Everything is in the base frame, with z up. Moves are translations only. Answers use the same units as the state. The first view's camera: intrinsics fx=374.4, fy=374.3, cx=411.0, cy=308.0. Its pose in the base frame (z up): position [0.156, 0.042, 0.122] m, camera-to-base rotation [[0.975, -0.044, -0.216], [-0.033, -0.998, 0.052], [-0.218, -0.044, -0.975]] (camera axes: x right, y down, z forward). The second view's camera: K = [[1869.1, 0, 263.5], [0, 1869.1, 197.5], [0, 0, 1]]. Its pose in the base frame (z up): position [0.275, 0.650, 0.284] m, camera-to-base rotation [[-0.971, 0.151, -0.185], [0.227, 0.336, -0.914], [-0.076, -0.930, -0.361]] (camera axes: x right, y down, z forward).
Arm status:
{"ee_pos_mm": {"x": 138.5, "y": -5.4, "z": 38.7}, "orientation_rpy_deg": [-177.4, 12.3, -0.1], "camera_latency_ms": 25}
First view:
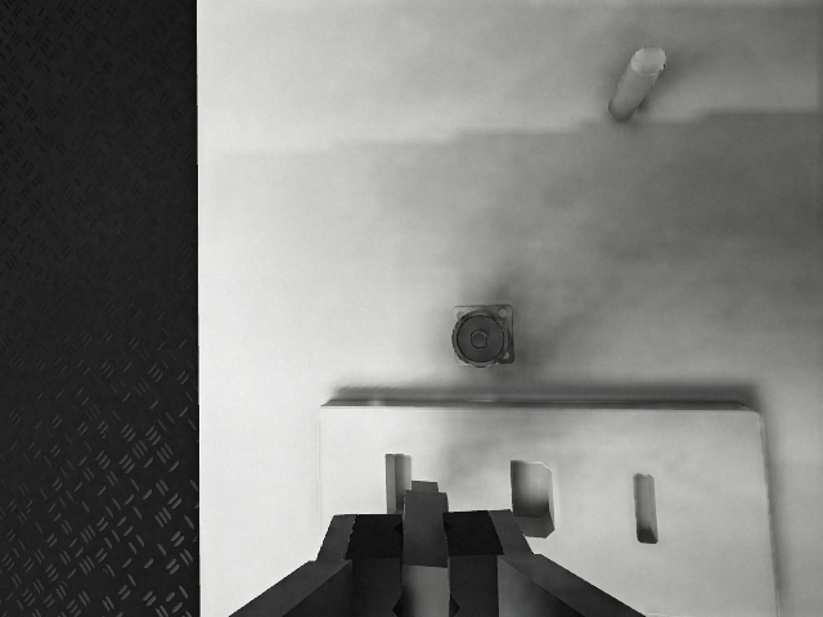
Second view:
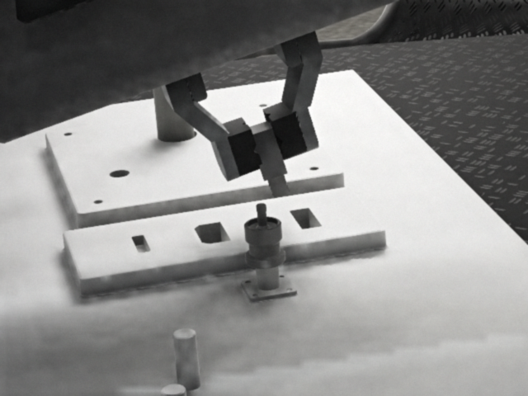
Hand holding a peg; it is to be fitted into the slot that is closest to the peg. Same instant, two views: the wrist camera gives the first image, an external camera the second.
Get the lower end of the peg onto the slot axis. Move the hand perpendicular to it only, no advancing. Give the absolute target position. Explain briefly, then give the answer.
Now at {"x": 138.5, "y": -5.4, "z": 38.7}
Move by {"x": -9.5, "y": 0.2, "z": 0.0}
x: 138.5 - 9.5 = 129.0
y: -5.4 + 0.2 = -5.2
z: 38.7 + 0.0 = 38.7
=> {"x": 129.0, "y": -5.2, "z": 38.7}
